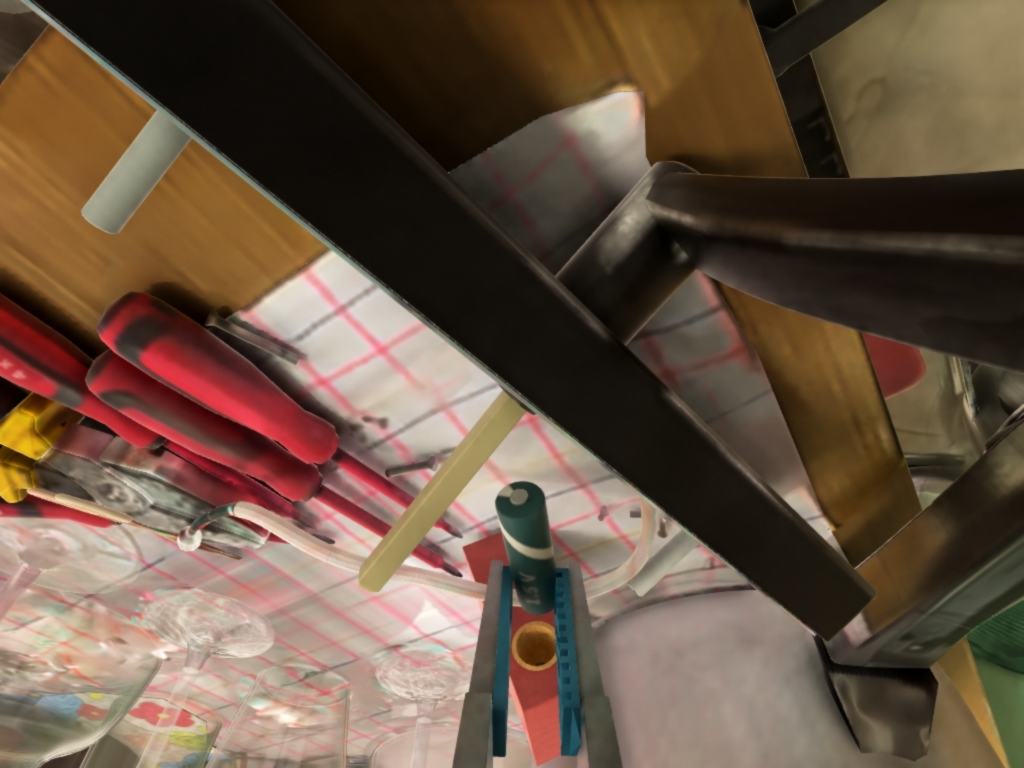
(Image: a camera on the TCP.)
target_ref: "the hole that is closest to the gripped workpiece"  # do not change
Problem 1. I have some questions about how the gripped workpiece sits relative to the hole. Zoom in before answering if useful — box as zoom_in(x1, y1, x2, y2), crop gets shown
zoom_in(440, 470, 680, 710)
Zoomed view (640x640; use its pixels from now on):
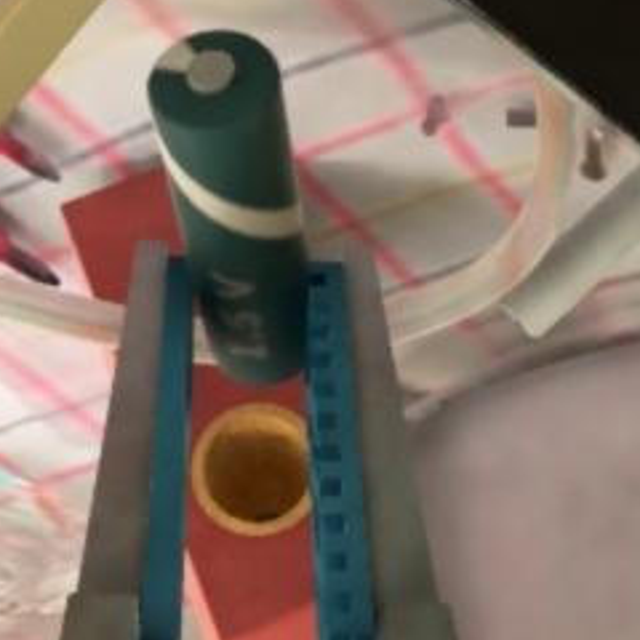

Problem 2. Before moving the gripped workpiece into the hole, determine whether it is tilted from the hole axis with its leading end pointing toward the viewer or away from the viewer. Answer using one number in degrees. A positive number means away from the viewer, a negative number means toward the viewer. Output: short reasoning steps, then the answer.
If it were straight, the gripped workpiece would be seen about 32° from end-on
It's seen about 32° from end-on
Its rear end leans 32 - 32 = 0°
So: 0

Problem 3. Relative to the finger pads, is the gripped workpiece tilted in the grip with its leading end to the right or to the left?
Right

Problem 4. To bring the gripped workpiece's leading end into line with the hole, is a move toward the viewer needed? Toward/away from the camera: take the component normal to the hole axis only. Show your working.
Leading end at [264, 335], hole at [257, 466]
Gap along the axis ≈ 35.6 mm
Pushed straight in, it lands at [289, 482]
Its miss has a component of 21.7 px toward the viewer
Scale that way ≈ 7.36 px/mm
Offset = 21.7 / 7.36 = 2.9 mm
So: No

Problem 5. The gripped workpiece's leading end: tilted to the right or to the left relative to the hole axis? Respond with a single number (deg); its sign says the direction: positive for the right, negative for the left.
1

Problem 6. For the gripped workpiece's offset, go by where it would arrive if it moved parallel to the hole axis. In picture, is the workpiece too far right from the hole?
Yes

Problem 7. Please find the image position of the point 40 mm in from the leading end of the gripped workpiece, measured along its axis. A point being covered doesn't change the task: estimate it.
[220, 117]

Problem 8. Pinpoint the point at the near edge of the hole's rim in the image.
[266, 521]

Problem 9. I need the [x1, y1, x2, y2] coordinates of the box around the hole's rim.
[202, 414, 312, 522]

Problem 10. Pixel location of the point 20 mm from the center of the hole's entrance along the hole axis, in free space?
[242, 388]

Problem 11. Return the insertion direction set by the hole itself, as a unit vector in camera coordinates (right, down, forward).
[0.12, 0.78, 0.61]

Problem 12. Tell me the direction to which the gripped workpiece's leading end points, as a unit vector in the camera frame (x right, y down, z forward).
[0.14, 0.79, 0.60]

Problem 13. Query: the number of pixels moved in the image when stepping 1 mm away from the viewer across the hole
7.3

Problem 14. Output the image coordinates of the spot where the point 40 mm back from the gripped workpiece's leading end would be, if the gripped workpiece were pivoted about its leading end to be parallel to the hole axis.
[228, 119]
